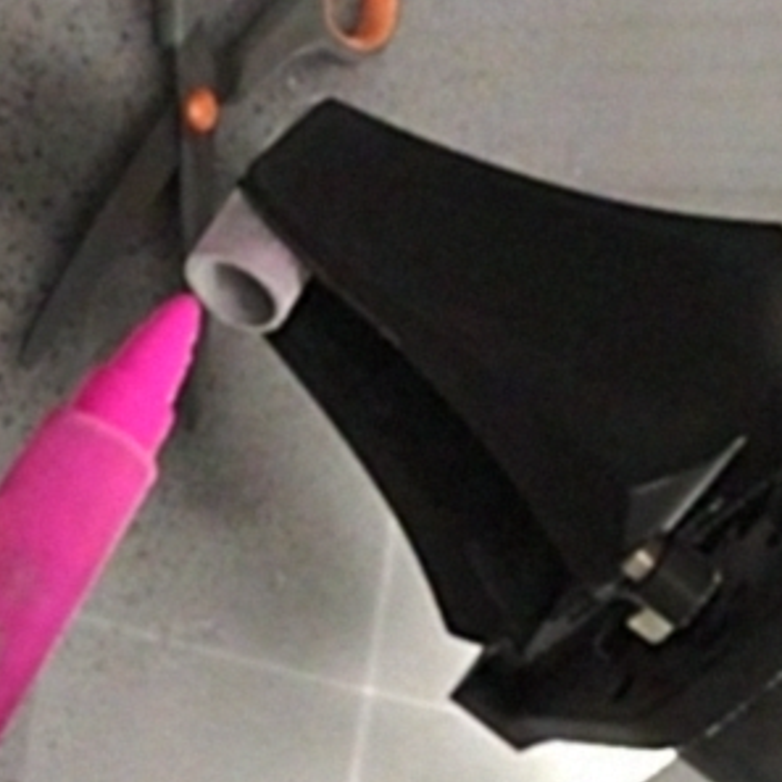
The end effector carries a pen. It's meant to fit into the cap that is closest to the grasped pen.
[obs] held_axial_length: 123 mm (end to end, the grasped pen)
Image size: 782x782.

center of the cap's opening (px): [235, 294]
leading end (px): [190, 298]
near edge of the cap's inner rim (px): [250, 272]
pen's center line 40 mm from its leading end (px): [38, 547]
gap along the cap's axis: 6.7 mm
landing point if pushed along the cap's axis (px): [215, 261]
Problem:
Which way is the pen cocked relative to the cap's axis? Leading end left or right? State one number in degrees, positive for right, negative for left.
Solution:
-2
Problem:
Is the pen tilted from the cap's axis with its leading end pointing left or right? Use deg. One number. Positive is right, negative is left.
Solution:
-2
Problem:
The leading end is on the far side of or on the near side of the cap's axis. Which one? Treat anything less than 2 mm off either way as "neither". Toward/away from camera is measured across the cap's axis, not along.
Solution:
near side
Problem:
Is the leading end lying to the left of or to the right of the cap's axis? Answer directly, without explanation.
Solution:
left
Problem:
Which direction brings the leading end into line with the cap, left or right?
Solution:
right
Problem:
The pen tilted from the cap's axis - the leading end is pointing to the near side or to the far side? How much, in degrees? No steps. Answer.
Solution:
far side, 2 deg
